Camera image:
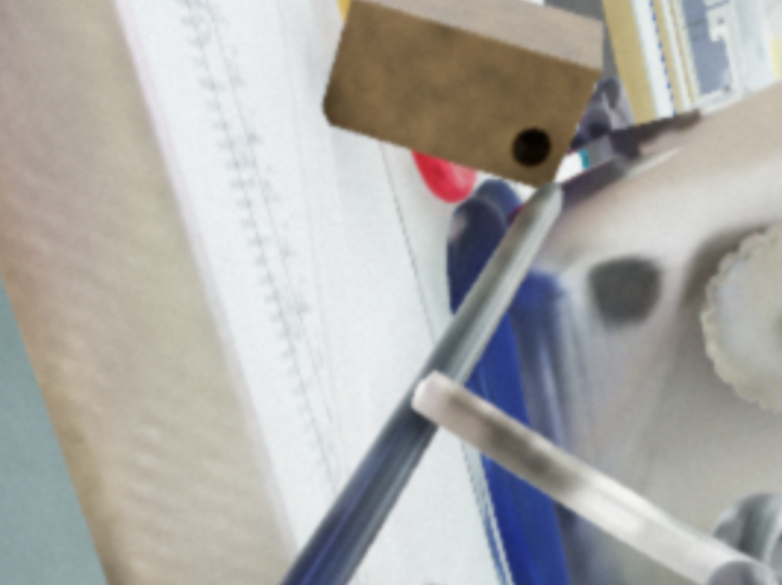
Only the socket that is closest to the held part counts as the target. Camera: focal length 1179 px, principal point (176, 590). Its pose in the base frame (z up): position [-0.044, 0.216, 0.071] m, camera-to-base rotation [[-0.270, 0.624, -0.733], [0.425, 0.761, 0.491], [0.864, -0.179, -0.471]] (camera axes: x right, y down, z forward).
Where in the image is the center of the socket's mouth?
(531, 148)
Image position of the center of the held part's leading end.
(555, 185)
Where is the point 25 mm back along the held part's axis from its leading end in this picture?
(529, 225)
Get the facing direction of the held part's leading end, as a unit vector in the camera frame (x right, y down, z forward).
[0.42, -0.54, 0.73]
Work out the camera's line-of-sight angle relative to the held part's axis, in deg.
18
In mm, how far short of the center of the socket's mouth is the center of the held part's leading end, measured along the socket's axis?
2.0 mm
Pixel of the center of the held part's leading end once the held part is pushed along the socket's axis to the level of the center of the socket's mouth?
(555, 181)
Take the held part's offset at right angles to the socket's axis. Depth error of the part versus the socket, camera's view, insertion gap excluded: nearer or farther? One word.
farther
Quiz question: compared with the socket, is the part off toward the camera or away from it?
Away from it
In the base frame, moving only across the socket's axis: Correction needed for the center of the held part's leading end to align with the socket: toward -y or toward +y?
-y
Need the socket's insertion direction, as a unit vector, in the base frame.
[-1.00, 0.00, 0.00]
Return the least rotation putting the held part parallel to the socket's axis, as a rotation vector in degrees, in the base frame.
[0, -7, 7]
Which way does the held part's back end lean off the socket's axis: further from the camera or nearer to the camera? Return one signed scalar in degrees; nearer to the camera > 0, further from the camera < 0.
+4
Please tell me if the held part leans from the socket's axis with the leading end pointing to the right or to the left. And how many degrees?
9° right
